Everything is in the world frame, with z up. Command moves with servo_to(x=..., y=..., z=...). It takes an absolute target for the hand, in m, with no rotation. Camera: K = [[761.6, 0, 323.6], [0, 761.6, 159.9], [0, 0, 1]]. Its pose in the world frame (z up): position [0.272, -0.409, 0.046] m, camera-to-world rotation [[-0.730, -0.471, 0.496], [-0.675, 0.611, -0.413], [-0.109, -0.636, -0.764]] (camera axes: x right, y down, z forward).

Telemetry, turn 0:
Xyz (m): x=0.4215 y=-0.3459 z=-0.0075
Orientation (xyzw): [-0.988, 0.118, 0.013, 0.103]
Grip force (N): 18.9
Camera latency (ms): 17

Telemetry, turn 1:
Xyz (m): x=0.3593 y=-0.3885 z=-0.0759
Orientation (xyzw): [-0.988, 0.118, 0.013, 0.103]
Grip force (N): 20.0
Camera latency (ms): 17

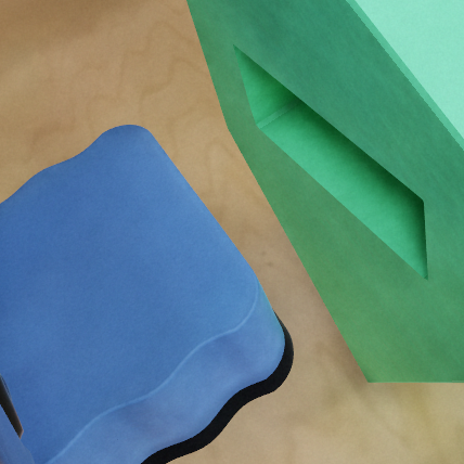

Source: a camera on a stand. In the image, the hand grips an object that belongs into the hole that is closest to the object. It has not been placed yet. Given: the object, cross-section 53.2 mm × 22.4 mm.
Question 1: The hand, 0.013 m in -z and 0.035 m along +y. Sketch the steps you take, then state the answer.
Now at x=0.3593 y=-0.3885 z=-0.0759
Move by x=0.0000 y=0.0350 z=-0.0130
x: 0.3593 + 0.0000 = 0.3593
y: -0.3885 + 0.0350 = -0.3535
z: -0.0759 - 0.0130 = -0.0889
So: servo_to(x=0.3593, y=-0.3535, z=-0.0889)
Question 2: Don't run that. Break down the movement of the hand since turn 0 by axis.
x=-0.0622 y=-0.0426 z=-0.0684
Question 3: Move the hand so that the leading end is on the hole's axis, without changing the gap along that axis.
servo_to(x=0.3594, y=-0.3885, z=-0.0760)
